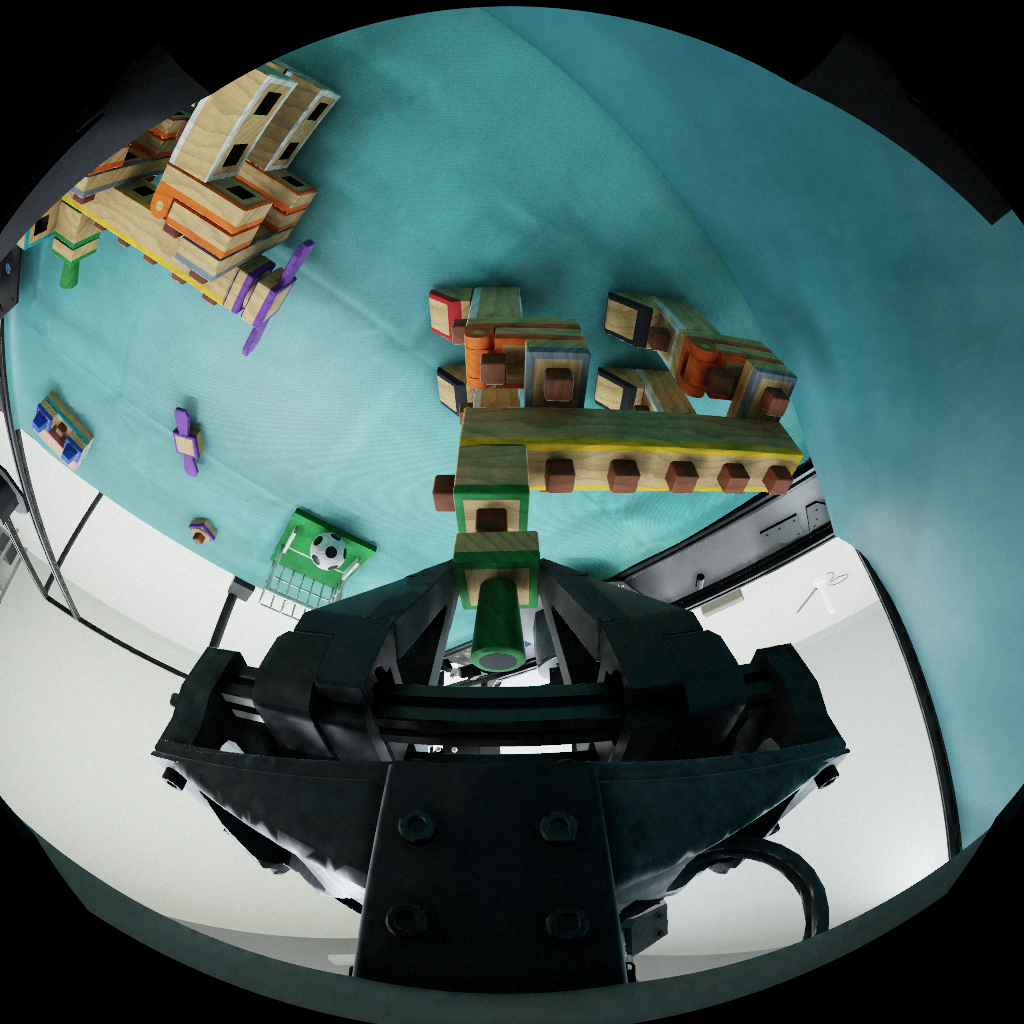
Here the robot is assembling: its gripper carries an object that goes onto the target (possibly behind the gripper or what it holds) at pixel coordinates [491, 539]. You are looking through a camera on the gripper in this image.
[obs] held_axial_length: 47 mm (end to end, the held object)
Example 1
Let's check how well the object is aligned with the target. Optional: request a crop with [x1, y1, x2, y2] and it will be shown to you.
[400, 480, 590, 670]
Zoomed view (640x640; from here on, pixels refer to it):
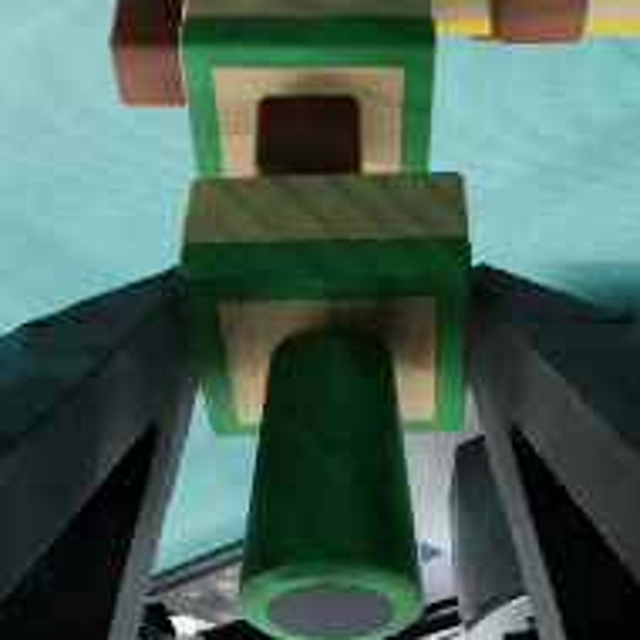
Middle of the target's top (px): [308, 199]
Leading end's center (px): [332, 259]
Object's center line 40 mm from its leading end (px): [330, 552]
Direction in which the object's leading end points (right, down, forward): [-0.02, -0.68, 0.73]
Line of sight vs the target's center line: 51.9°
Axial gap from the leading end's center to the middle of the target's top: 0.76 cm
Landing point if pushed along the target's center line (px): [332, 209]
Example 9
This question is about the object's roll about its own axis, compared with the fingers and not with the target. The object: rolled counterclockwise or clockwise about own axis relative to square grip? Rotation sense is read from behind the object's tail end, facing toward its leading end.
Counterclockwise
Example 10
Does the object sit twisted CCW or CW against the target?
It sits twisted 1.9° CCW.
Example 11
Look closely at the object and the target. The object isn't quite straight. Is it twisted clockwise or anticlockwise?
anticlockwise
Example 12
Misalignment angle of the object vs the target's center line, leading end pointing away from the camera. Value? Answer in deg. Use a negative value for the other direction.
5.0
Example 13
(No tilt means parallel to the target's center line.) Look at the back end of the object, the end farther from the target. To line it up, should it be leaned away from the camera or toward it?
Away
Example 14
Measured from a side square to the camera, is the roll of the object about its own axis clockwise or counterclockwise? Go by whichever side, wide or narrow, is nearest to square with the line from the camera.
Counterclockwise
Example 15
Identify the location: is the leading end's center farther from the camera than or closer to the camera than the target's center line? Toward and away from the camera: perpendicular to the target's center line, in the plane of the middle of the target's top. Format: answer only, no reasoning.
Farther
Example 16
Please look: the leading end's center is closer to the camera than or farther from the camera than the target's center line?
Farther
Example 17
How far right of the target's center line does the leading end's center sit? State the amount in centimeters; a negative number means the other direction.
0.30
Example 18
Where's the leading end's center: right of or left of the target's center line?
Right
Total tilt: 5.0°
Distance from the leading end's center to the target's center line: 0.36 cm
